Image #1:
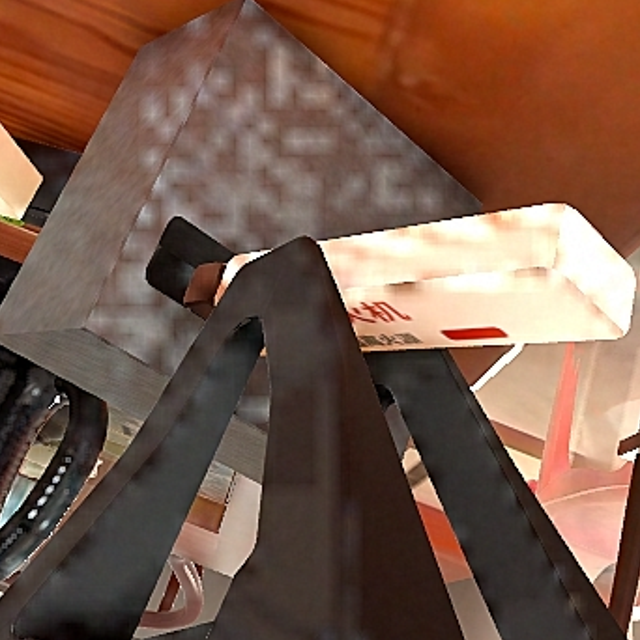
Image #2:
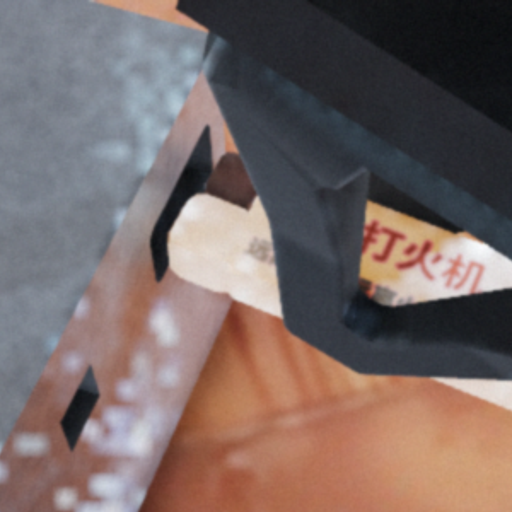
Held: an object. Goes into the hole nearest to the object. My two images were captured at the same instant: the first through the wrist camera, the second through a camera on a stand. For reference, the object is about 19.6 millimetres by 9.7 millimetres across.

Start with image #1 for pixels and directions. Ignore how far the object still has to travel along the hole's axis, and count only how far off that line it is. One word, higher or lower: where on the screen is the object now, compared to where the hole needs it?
lower
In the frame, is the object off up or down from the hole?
down
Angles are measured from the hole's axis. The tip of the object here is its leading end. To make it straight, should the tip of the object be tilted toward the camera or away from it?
The tip should be tilted 5° away from the camera.
